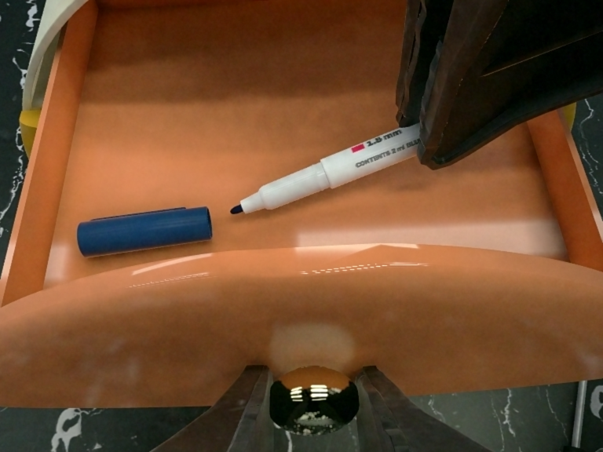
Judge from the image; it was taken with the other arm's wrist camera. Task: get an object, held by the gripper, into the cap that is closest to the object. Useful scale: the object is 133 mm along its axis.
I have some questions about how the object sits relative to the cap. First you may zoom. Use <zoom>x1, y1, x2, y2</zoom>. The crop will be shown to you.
<zoom>190, 120, 330, 260</zoom>
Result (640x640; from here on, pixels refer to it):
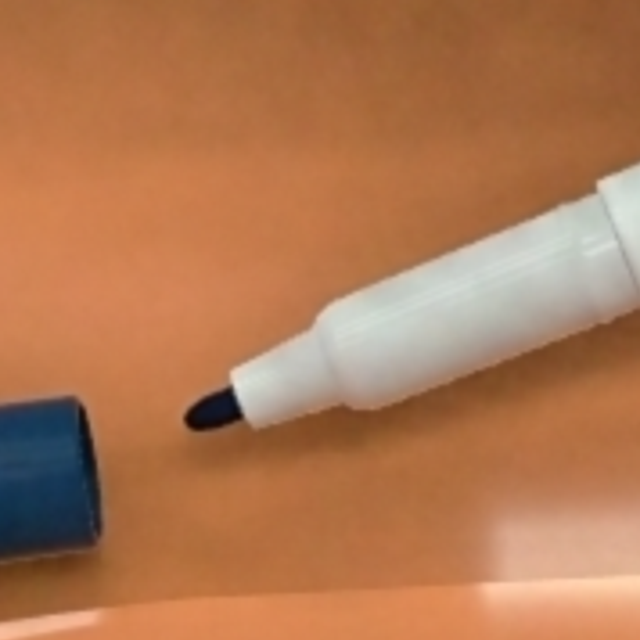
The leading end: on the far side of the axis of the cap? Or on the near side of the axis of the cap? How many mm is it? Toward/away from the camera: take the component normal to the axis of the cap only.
Hard to tell from this view: probably between 6.0 mm to the near side and 5.0 mm to the far side. A closer look or another angle would help.
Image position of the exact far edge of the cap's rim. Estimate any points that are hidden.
(97, 470)
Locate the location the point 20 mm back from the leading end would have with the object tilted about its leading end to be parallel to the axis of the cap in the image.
(470, 386)
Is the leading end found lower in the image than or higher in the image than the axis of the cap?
higher
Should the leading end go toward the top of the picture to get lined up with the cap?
no
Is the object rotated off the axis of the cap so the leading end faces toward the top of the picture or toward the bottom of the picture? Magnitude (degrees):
14° down
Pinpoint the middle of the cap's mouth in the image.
(90, 471)
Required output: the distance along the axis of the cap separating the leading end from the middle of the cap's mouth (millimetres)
7.3
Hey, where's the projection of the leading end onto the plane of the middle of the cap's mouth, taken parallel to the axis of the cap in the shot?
(79, 437)
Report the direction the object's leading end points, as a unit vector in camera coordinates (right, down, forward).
[-0.93, 0.36, 0.08]
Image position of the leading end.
(184, 423)
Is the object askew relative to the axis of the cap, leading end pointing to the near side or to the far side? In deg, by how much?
7° to the far side
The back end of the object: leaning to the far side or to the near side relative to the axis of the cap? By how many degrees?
7° to the near side
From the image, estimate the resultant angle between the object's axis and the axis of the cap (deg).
16
